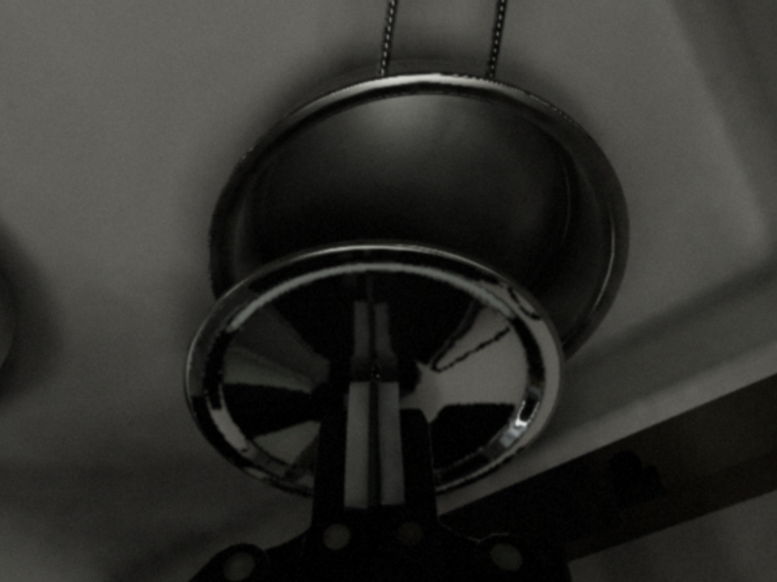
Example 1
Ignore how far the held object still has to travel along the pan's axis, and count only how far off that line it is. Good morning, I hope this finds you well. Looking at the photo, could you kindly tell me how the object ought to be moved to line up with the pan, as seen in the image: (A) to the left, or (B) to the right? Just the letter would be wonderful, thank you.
B

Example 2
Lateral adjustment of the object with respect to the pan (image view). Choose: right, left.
Right

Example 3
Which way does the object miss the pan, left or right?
left

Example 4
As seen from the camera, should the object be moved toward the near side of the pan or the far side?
near

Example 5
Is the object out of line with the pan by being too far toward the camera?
No
